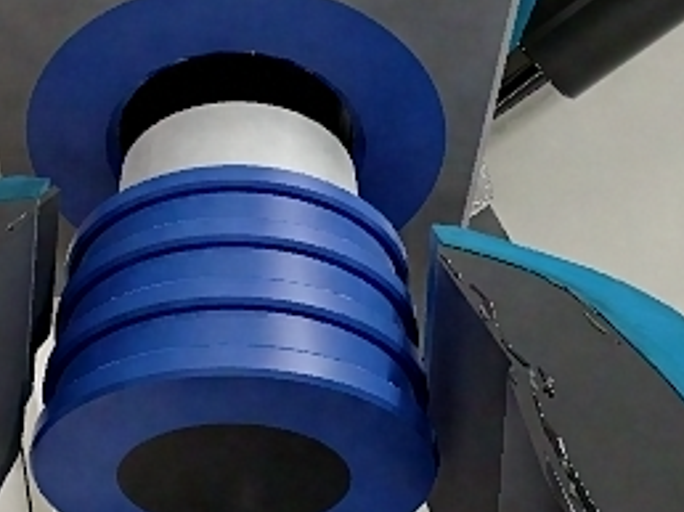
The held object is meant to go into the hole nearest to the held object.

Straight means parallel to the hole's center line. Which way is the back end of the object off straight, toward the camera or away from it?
Away from the camera, by 3°.
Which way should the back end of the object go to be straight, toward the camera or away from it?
Toward the camera, by 3°.
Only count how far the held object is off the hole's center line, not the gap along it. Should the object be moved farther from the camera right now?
No
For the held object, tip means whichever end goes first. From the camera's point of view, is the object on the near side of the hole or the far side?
The far side.
